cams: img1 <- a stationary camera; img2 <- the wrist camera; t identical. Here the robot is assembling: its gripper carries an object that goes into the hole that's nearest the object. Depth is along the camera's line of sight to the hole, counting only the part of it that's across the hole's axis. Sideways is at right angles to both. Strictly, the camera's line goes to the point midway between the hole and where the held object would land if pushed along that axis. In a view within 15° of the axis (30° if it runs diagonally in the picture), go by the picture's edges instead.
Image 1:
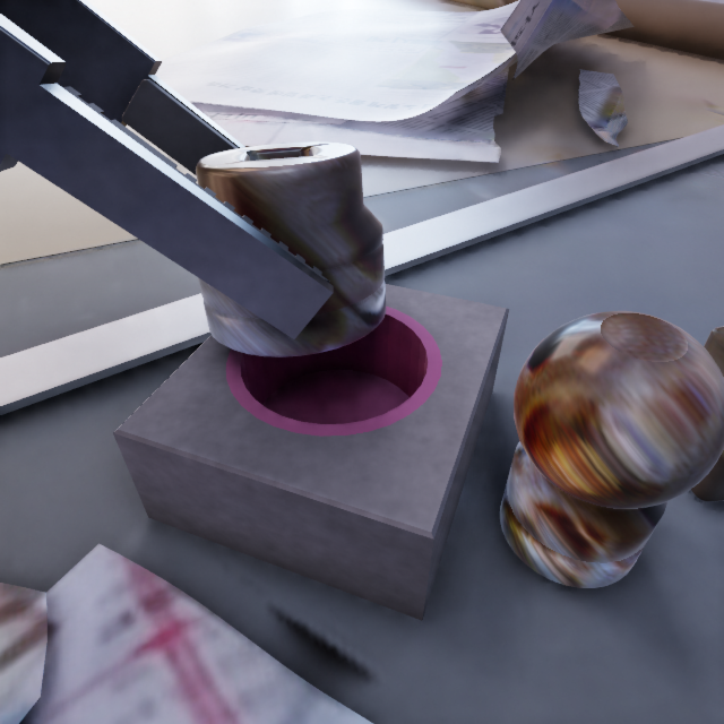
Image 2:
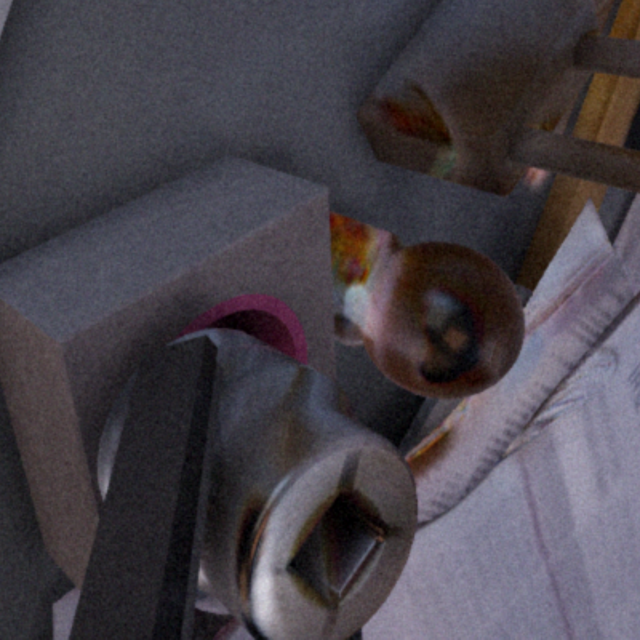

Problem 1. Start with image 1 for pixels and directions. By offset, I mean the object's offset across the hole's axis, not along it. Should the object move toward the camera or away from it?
toward

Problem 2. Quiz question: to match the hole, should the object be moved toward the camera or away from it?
Toward it

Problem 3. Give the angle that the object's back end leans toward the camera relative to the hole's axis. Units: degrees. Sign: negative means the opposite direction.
-11

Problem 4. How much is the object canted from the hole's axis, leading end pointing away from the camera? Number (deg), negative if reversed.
-11

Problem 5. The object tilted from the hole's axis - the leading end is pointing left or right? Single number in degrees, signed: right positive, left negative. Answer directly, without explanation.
2

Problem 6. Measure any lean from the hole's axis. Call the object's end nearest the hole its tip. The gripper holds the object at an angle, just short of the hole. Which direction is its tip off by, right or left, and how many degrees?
Right, 2 degrees

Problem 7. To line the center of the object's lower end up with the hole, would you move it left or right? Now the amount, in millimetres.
Right, 7.9 mm

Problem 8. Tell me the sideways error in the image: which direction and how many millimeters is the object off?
Left, 7.9 mm
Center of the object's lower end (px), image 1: [298, 316]
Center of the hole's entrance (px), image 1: [334, 357]
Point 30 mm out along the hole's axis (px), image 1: [329, 243]
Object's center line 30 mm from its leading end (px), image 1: [283, 192]
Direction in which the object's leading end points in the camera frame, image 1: [0.06, 0.87, 0.49]
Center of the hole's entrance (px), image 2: [223, 411]
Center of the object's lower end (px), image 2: [197, 435]
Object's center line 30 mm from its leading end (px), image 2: [303, 520]
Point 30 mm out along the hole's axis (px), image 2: [341, 493]
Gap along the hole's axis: 5.5 mm
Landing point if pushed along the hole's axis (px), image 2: [178, 421]
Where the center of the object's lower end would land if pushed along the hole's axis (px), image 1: [300, 334]
